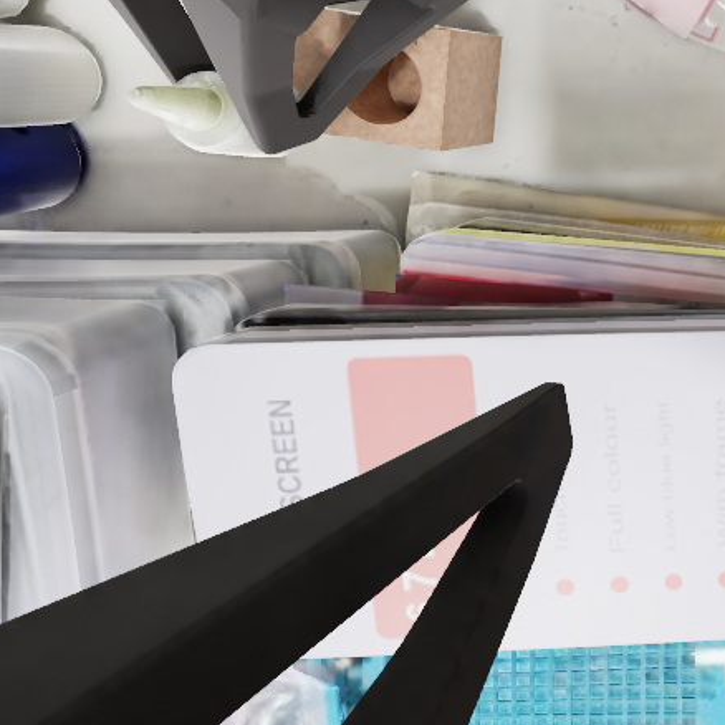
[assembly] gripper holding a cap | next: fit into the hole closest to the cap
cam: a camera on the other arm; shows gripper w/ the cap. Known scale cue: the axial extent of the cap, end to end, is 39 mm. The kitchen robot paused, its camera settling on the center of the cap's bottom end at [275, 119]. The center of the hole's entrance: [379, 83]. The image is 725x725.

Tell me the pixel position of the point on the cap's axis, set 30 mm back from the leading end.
[172, 104]
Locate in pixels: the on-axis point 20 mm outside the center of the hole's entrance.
[332, 83]
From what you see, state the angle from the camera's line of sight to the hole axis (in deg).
35 degrees
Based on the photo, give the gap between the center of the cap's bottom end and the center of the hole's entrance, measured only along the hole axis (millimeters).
24.9 mm
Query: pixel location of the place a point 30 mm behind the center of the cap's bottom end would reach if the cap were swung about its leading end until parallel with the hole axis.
[170, 126]
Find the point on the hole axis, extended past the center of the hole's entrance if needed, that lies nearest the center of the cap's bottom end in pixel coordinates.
[319, 83]
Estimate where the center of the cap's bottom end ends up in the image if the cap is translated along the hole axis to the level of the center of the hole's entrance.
[340, 115]
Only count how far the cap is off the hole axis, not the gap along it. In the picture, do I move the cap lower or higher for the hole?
Move it higher in the picture.
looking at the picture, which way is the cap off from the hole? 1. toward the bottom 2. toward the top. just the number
1
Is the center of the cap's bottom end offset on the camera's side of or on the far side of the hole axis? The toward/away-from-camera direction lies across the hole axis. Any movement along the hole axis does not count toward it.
Far side
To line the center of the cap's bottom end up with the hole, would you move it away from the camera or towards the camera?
Towards
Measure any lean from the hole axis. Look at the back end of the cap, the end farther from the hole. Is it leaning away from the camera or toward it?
Toward it
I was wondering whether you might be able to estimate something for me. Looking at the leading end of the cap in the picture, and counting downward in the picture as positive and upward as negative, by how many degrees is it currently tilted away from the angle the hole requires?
+11°
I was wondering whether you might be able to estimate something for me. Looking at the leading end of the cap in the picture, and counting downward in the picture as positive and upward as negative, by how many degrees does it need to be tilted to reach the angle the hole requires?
-11°
